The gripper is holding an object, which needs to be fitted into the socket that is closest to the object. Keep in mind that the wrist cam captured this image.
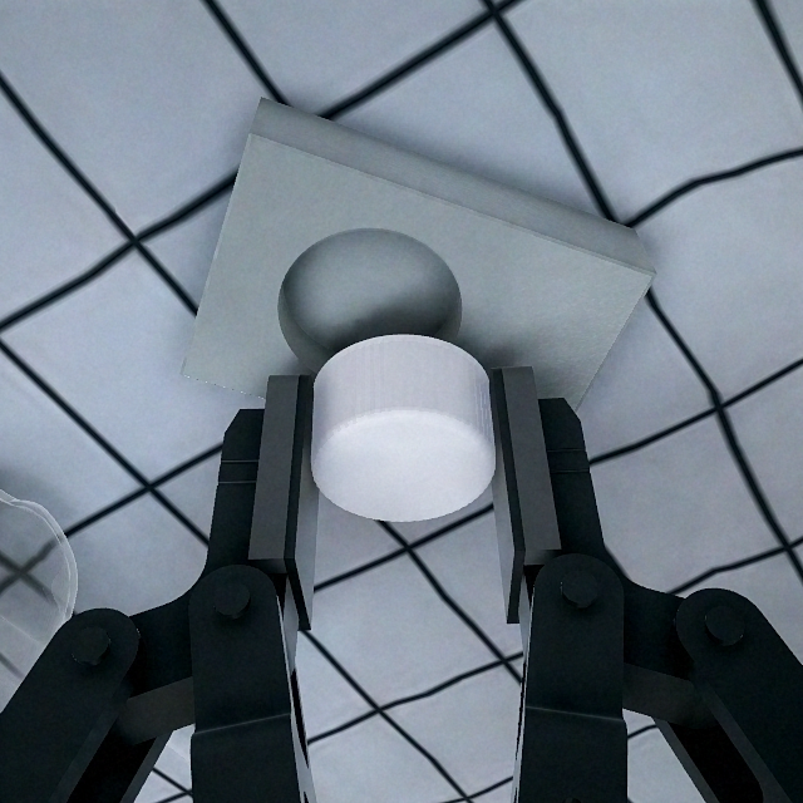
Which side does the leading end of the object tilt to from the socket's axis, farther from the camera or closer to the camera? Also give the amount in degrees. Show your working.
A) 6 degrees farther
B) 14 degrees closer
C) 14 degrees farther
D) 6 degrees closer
If it were straight, the object would be seen about 35° from end-on
It's seen about 49° from end-on
Its tail end leans 49 - 35 = 14° farther from the camera, so its leading end points closer to the camera
Answer: B

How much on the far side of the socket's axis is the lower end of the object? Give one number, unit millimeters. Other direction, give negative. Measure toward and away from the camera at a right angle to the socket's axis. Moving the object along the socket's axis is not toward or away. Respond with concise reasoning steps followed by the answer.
Leading end at (401,396), socket at (370,312)
Gap along the axis ≈ 7.3 mm
Pushed straight in, it lands at (401,373)
Its miss has a component of 60.5 px farther from the camera
Scale that way ≈ 4.77 px/mm
Offset = 60.5 / 4.77 = 12.7 mm
Answer: 12.7

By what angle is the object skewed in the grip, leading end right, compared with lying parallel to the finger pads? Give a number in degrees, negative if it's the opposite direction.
0

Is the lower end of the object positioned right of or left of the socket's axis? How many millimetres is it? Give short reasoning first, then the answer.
Leading end at (401,396), socket at (370,312)
Gap along the axis ≈ 7.3 mm
Pushed straight in, it lands at (401,373)
Its miss has a component of 30.6 px right
Scale that way ≈ 5.59 px/mm
Offset = 30.6 / 5.59 = 5.5 mm
Answer: 5.5 mm right

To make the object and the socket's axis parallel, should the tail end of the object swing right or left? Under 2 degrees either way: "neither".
neither

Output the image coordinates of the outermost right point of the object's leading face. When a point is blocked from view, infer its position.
(490,395)

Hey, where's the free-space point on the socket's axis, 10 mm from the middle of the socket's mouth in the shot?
(369,342)

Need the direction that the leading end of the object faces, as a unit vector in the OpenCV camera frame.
[-0.02, -0.76, 0.65]

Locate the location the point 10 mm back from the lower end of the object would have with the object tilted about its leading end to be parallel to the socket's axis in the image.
(402,430)
